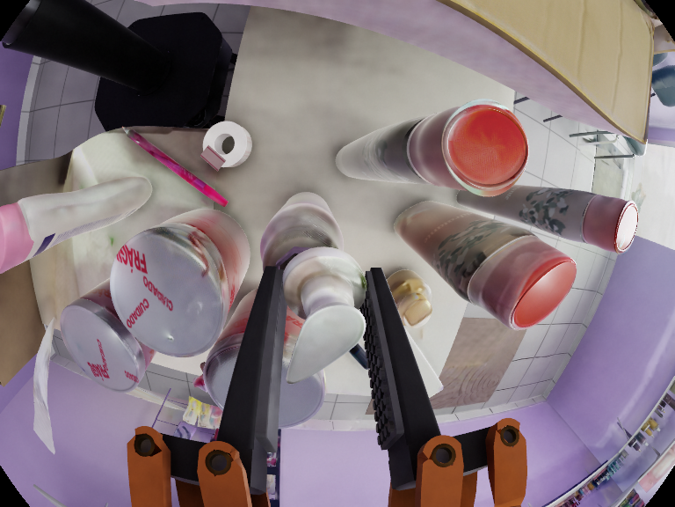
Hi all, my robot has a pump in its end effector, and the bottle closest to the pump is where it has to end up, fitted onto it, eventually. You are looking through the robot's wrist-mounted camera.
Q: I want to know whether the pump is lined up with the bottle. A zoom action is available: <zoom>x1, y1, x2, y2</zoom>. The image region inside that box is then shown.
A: <zoom>260, 200, 410, 350</zoom>
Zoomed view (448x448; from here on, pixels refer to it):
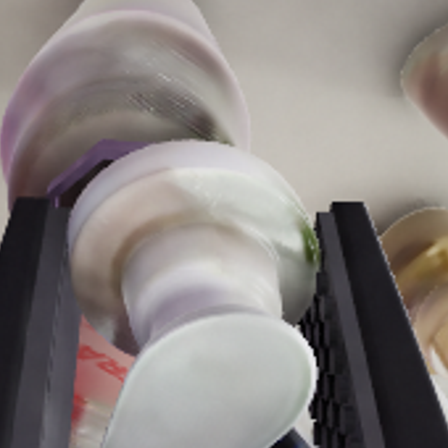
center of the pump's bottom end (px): (187, 243)
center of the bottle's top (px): (130, 233)
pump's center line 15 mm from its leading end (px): (196, 318)
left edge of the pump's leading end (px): (66, 251)
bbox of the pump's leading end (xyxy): [66, 137, 305, 334]
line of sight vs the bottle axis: 23°
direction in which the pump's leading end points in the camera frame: [-0.11, -0.48, 0.87]
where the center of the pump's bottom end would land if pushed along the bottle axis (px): (182, 211)
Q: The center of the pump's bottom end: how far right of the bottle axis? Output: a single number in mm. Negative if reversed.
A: 7.6
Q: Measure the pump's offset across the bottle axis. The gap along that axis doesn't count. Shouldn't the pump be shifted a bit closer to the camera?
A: No
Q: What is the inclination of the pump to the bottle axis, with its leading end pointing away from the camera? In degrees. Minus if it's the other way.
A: -11
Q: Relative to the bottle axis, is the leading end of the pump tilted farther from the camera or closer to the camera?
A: closer
